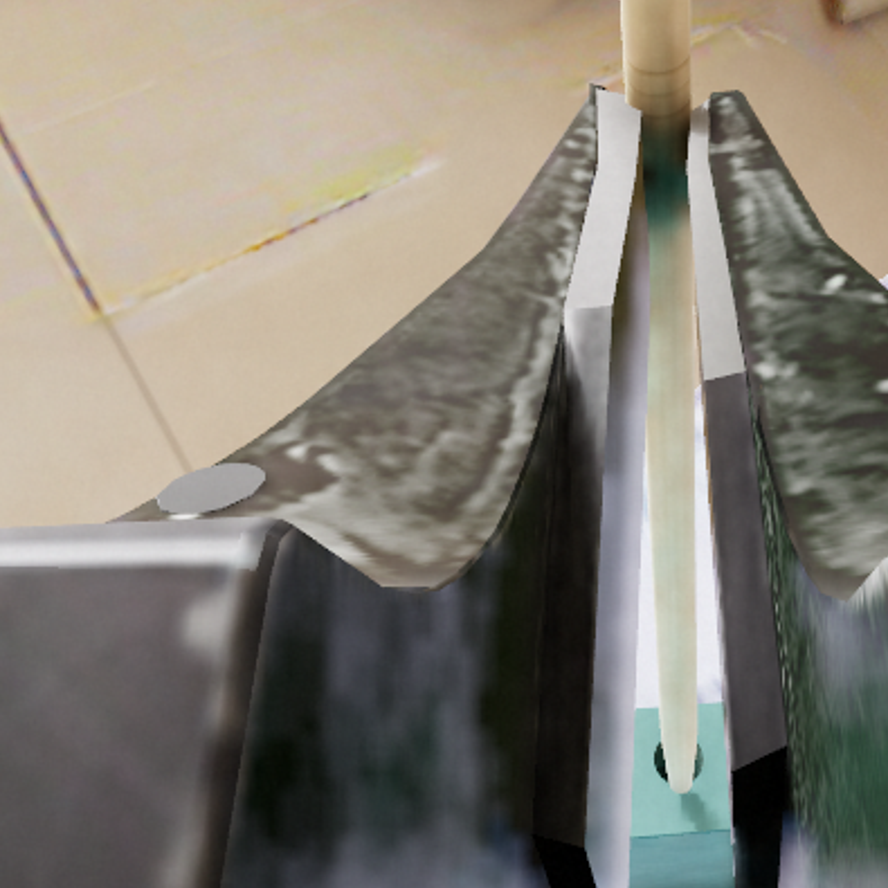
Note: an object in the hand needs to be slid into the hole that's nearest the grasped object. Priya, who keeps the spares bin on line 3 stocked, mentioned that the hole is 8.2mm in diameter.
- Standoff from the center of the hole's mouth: 2.1 mm
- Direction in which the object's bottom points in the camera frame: [0.02, 0.67, 0.74]
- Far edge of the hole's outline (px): (686, 734)
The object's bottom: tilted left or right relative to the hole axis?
Right
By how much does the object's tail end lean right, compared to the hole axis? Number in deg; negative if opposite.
-6.6
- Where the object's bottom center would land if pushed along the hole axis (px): (679, 787)
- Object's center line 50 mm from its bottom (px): (676, 657)
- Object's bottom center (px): (680, 783)
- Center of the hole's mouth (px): (678, 759)
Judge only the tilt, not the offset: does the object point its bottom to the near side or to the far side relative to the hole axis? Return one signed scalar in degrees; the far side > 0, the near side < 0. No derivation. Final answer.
-0.3
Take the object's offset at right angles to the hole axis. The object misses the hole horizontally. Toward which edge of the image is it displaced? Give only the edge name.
right
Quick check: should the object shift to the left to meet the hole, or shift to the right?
It should shift to the left.
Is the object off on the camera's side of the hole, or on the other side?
the camera's side
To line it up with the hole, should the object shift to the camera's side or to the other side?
the other side
